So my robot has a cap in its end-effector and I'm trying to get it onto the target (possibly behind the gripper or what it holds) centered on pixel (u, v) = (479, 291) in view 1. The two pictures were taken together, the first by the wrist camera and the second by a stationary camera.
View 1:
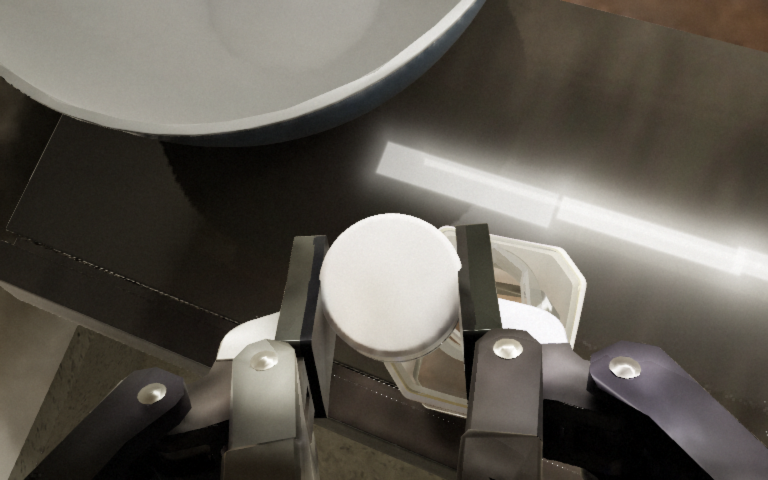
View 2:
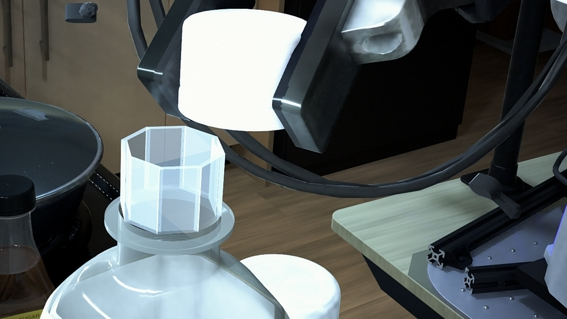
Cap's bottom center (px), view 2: [245, 110]
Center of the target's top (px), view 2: [172, 146]
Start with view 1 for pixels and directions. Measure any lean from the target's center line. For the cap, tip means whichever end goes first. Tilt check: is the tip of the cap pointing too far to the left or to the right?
left
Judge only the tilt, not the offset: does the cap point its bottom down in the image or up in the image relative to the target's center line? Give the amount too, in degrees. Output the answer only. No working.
Up, 5 deg
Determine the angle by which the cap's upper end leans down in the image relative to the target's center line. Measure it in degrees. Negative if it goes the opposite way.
5
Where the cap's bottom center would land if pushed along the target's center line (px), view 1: [403, 304]
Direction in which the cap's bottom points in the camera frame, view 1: [0.08, 0.16, 0.98]
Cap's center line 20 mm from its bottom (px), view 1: [390, 286]
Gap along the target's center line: 15 mm
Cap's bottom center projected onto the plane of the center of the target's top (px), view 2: [241, 165]
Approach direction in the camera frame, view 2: [-0.08, 0.89, 0.44]
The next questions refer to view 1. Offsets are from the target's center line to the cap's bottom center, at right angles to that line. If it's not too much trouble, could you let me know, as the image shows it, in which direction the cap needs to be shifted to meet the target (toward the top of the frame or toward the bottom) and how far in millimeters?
Toward the top of the frame, 3 mm
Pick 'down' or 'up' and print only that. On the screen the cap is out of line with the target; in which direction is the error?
down
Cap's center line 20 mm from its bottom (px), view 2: [250, 27]
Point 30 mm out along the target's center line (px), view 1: [477, 267]
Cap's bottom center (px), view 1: [396, 294]
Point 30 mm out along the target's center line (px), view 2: [176, 32]
